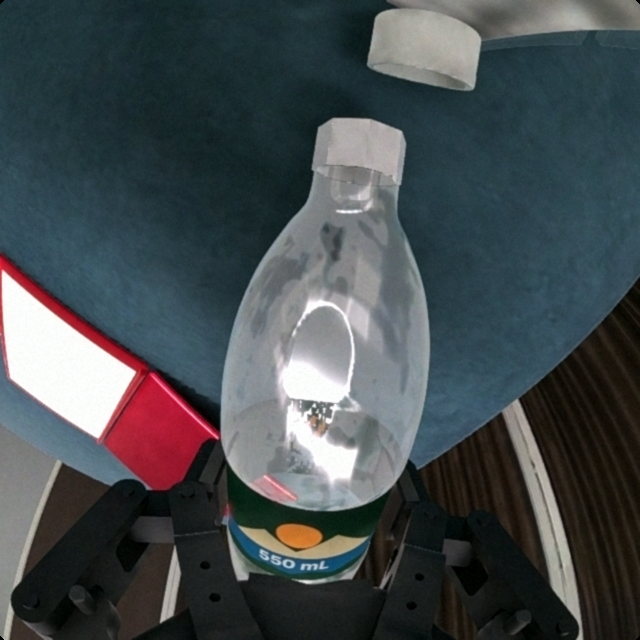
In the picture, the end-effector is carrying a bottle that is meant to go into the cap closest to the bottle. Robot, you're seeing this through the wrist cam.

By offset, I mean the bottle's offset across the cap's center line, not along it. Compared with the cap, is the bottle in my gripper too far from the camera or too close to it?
It's too close to the camera.
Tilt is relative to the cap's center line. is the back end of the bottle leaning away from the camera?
no
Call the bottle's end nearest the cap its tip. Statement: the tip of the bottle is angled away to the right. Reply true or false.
false
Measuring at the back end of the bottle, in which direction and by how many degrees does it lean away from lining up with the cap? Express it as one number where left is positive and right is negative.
-2°
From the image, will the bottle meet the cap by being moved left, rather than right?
No
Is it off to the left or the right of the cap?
left
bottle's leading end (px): [363, 134]
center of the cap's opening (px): [420, 76]
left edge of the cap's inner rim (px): [373, 67]
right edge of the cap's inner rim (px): [466, 88]
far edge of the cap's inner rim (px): [416, 81]
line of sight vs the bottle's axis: 70°
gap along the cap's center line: 22.1 mm
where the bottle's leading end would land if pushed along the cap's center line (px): [373, 65]
